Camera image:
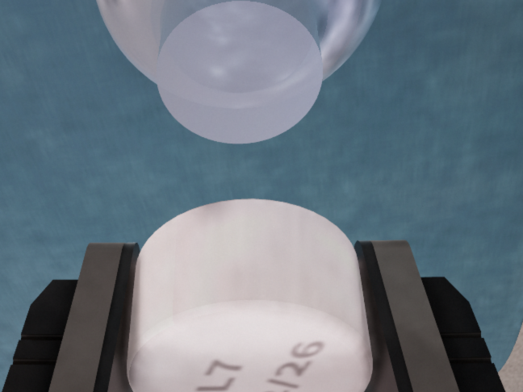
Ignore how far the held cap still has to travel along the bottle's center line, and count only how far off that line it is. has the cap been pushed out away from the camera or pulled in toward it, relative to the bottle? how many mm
pushed out away from the camera, 15.6 mm
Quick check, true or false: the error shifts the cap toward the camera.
False
